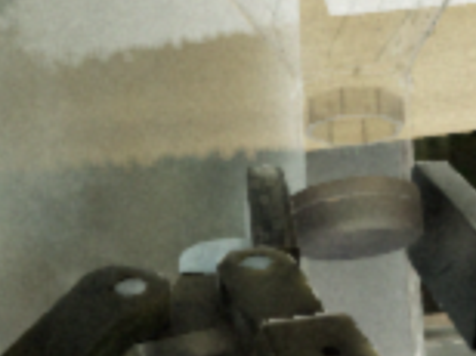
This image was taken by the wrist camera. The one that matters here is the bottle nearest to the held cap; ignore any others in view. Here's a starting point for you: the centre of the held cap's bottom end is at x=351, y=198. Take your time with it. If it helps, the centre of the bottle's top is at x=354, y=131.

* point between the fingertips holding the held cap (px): x=345, y=207
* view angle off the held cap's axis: 73°

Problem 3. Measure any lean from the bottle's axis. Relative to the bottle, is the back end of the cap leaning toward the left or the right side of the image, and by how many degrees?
Toward the right side, 4 degrees

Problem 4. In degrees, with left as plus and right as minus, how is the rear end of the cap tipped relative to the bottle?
-4°

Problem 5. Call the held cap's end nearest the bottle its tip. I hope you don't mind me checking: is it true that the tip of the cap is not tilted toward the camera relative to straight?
Yes

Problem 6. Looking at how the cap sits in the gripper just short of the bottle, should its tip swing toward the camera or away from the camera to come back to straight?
Its tip should swing 2° toward the camera.
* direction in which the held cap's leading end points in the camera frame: [-0.07, -0.92, 0.40]

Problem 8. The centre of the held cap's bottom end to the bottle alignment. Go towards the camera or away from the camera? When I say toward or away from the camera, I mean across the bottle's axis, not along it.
away

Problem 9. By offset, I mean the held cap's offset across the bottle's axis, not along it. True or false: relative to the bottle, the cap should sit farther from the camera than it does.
True
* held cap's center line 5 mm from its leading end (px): x=354, y=222
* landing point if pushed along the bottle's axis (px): x=347, y=122
